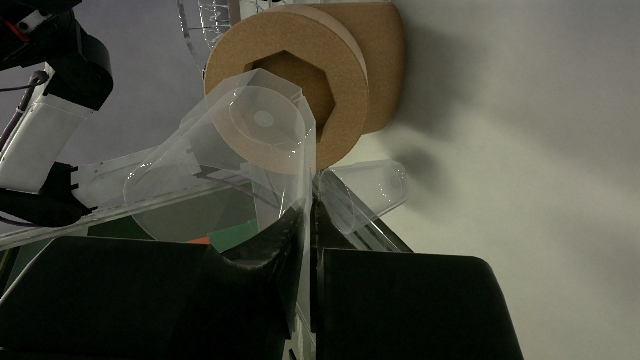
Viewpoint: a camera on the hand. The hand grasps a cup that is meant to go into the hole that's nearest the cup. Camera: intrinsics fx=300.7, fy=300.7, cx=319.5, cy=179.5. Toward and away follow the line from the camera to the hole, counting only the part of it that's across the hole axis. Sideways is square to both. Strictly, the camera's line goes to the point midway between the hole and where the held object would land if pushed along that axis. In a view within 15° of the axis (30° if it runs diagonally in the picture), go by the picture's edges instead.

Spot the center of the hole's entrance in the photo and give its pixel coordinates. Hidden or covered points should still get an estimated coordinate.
(285, 106)

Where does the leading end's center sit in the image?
(265, 115)

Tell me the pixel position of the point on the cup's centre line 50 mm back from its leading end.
(244, 168)

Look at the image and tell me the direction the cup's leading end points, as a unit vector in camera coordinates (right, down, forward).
[0.11, -0.72, 0.68]

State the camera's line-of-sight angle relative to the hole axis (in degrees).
24°

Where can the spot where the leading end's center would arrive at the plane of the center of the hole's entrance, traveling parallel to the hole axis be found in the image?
(272, 103)

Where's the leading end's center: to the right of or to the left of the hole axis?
Left

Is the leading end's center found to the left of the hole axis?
Yes

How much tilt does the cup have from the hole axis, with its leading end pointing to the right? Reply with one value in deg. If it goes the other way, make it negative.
-6

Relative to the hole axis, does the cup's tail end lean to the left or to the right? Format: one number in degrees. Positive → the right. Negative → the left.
6

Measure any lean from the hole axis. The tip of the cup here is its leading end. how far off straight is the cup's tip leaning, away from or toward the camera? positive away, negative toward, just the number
-10°

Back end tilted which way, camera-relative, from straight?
Away from the camera.
